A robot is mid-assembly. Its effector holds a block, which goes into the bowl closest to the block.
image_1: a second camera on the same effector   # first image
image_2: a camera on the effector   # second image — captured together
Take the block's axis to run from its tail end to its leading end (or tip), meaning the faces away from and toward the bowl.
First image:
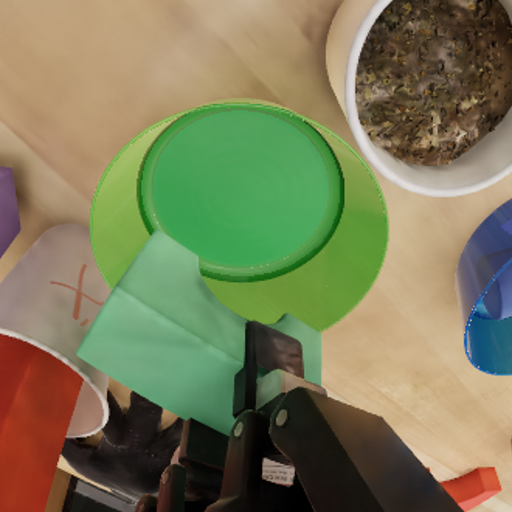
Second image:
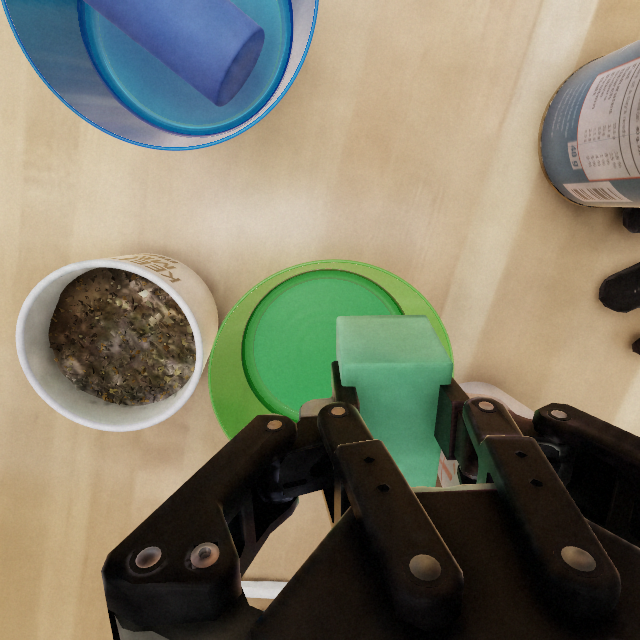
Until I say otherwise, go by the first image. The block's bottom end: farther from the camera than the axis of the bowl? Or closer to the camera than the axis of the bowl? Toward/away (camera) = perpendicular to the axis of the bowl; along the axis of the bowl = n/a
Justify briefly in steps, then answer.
The first image: leading end at [217, 314], bowl at [238, 253]
The second image: leading end at [377, 389], bowl at [332, 382]
Let g be the gap along the axis, d the offset away from the first image's camera, and s the offset to the right in the first image
s ≈ -6.4 mm
In the first image it looks 23.8 mm out along the axis: 0.6 g + 0.8 d + 0.03 s = 23.8
In the second image it looks 19.1 mm across the axis (right is positive): 0.94 d - 0.35 s = 19.1
Solving: g = 16.1 mm, d = 17.9 mm
Final answer: farther

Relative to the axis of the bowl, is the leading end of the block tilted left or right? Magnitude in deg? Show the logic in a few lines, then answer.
Leading end at [217, 314]
30 mm back along its center line: [200, 368]
If it were straight, that would be at [212, 376]
The difference has a component of 12.0 px left
At about 3.02 px/mm, that's 12.0 / 3.02 = 4.0 mm
Its tail end leans asin(4.0 / 30) = 8° that way, so its leading end points right
Final answer: right, 8°

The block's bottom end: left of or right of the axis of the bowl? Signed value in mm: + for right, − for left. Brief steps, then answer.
Leading end at [217, 314], bowl at [238, 253]
Gap along the axis ≈ 16.0 mm
Pushed straight in, it lands at [219, 287]
Its miss has a component of 16.1 px left
Scale that way ≈ 2.5 px/mm
Offset = 16.1 / 2.5 = 6.4 mm
Final answer: -6.4
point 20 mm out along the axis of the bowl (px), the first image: [236, 287]
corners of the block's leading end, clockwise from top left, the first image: [157, 226], [323, 333], [267, 383], [116, 292]
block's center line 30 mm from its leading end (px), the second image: [387, 435]
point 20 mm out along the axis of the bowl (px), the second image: [335, 401]
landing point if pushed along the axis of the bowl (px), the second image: [371, 375]
